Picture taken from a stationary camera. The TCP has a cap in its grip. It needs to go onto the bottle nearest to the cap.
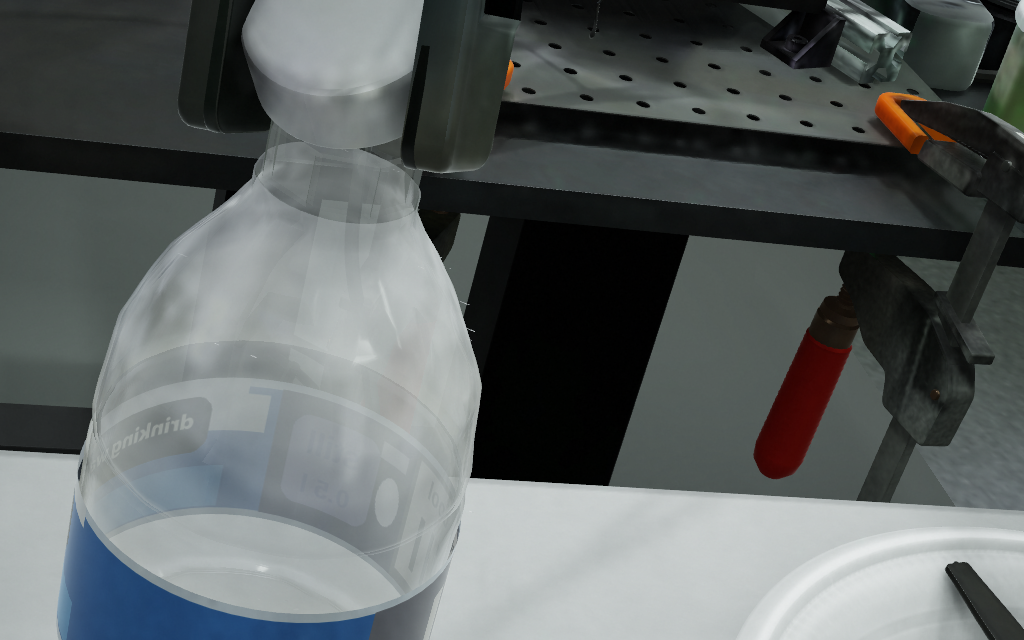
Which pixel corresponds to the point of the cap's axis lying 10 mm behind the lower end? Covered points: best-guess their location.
(347, 24)

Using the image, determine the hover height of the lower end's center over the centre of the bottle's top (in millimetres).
8.9 mm

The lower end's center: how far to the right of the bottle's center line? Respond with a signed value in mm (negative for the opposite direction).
-0.4

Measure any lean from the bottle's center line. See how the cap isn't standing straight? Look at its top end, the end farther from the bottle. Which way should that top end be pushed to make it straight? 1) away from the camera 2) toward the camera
1

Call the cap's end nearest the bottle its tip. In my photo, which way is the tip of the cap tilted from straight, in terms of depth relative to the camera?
Away from the camera

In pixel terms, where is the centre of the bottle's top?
(349, 128)

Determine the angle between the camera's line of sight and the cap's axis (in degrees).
43 degrees

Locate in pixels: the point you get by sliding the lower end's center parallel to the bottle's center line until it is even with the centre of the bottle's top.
(346, 127)

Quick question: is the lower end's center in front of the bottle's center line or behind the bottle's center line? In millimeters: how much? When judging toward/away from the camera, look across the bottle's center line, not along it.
0.0 mm

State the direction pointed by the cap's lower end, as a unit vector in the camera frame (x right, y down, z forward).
[0.09, 0.55, 0.83]

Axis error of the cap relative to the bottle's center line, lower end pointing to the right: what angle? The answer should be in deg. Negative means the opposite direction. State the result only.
17

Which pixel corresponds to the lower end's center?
(358, 72)

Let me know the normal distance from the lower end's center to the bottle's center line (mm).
0.4 mm
